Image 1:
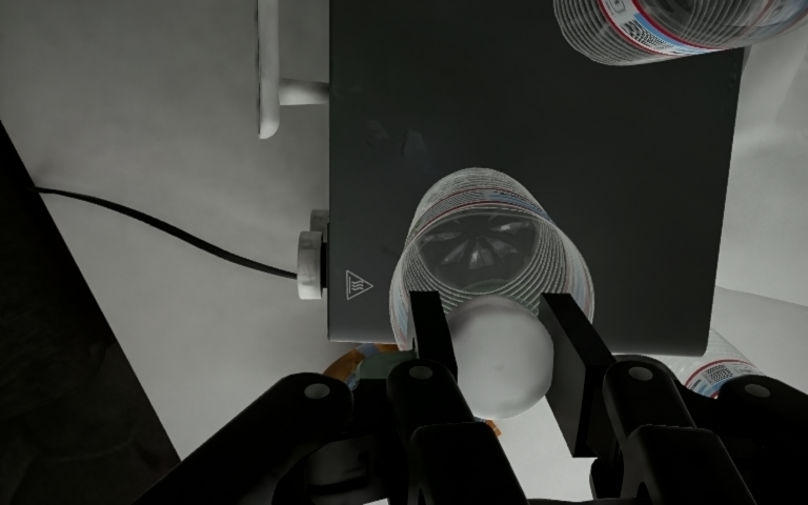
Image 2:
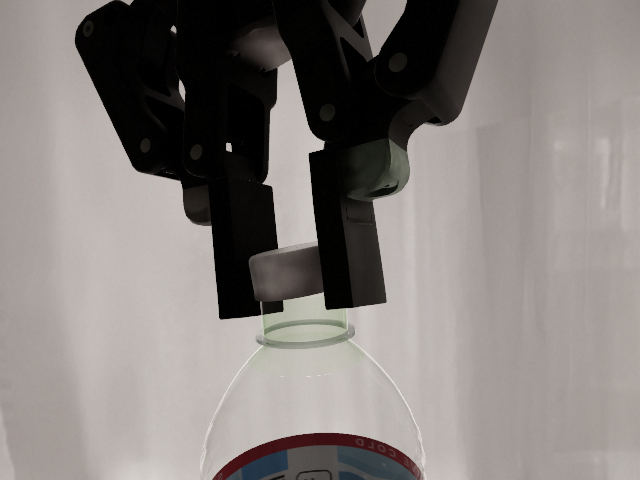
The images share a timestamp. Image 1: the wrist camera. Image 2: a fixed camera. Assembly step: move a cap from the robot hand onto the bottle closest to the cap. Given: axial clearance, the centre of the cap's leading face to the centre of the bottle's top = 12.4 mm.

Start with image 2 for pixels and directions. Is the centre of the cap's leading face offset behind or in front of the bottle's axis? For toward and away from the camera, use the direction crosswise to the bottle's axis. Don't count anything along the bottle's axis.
In front

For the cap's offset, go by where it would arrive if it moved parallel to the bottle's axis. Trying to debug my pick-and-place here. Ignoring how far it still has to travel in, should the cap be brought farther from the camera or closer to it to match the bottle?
Farther

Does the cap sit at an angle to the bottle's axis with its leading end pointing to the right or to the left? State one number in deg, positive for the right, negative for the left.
+8

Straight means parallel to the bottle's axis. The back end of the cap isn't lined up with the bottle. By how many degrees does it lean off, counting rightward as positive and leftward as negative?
-8°

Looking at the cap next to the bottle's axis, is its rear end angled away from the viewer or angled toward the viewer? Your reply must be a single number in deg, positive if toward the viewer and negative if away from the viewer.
-1
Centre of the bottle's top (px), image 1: (498, 347)
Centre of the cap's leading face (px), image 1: (489, 350)
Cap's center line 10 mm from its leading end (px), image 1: (497, 364)
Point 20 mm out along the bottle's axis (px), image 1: (503, 378)
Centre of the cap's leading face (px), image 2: (305, 288)
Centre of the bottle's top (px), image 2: (305, 329)
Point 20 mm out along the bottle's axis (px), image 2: (301, 258)
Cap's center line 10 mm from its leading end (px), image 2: (297, 251)
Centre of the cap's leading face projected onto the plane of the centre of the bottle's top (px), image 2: (307, 333)
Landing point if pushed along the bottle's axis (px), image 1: (487, 333)
